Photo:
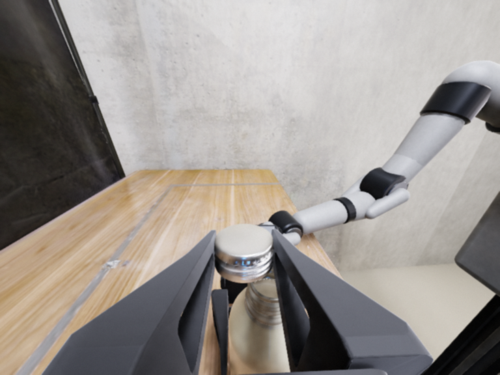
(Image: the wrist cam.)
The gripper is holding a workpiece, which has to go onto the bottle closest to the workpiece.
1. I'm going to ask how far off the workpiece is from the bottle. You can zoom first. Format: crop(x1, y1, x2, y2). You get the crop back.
crop(140, 185, 330, 375)
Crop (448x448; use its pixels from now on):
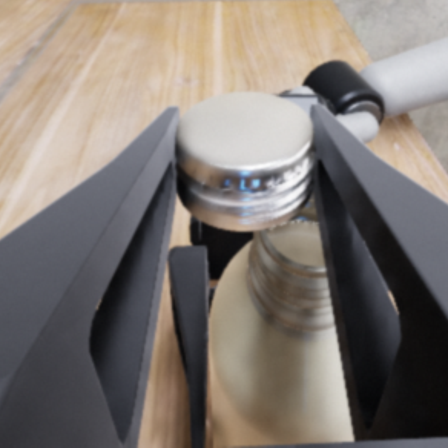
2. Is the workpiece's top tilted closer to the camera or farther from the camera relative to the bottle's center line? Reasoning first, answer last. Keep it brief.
Lower end at (245, 175)
10 mm back along its center line: (245, 145)
If it were straight, that would be at (245, 148)
The difference has a component of 3.5 px farther from the camera
At about 2.66 px/mm, that's 3.5 / 2.66 = 1.3 mm
Its top leans asin(1.3 / 10) = 7° that way, so its lower end points closer to the camera
Answer: Farther
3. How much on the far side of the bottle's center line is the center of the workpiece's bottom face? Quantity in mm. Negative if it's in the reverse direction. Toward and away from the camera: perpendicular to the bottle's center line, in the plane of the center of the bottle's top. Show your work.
Lower end at (245, 175), bottle at (309, 219)
Gap along the axis ≈ 22.4 mm
Pushed straight on, it lands at (244, 230)
Its miss has a component of 17.8 px closer to the camera
Scale that way ≈ 2.9 px/mm
Offset = 17.8 / 2.9 = 6.1 mm
Answer: -6.1
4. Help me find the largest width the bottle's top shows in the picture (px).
110
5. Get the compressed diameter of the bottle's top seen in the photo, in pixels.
91
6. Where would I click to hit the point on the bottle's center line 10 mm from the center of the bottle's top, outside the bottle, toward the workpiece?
(312, 196)
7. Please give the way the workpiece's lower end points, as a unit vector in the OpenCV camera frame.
[-0.01, 0.96, 0.27]
